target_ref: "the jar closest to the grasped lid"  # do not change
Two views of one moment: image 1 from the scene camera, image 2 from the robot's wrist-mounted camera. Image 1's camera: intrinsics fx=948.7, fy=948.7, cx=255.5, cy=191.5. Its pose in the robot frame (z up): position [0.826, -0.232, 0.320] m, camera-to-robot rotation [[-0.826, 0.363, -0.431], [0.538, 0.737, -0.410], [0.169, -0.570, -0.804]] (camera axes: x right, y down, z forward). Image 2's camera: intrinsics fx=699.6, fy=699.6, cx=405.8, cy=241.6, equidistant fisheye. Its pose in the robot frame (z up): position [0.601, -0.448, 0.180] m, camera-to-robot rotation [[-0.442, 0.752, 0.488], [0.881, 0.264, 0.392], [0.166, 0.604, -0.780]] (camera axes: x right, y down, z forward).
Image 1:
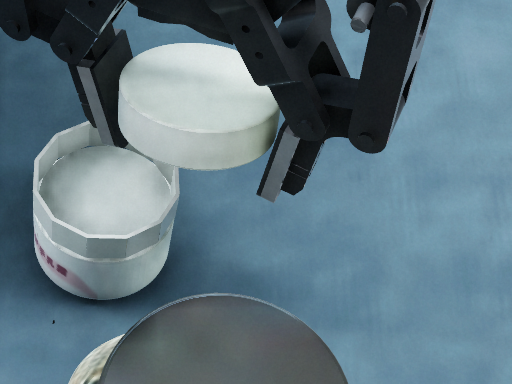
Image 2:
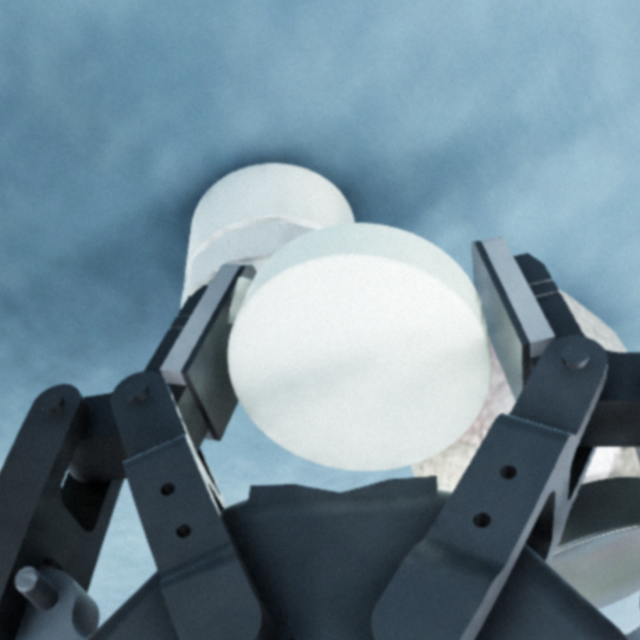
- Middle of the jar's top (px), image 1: [107, 177]
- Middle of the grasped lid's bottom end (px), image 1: [197, 123]
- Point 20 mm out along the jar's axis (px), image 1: [109, 142]
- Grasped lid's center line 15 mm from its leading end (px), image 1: [201, 85]
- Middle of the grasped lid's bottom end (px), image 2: [363, 333]
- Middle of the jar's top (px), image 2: [276, 329]
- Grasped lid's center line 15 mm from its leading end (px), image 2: [358, 373]
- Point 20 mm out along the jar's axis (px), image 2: [279, 386]
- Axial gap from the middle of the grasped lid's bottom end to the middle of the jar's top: 26 mm
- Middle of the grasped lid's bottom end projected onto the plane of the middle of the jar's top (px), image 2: [350, 260]
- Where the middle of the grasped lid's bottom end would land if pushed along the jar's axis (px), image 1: [189, 168]
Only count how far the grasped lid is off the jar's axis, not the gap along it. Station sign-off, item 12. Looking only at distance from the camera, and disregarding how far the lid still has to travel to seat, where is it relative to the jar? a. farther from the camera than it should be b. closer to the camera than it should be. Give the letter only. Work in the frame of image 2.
b
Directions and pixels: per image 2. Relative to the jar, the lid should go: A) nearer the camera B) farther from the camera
B
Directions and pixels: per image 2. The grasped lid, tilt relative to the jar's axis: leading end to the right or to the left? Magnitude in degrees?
Right, 10 deg
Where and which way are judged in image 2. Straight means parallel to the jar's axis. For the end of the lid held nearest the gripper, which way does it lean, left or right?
left
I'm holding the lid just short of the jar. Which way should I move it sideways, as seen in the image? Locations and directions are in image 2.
Left.
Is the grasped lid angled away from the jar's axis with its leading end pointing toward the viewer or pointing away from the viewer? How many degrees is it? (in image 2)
Away, 13 deg
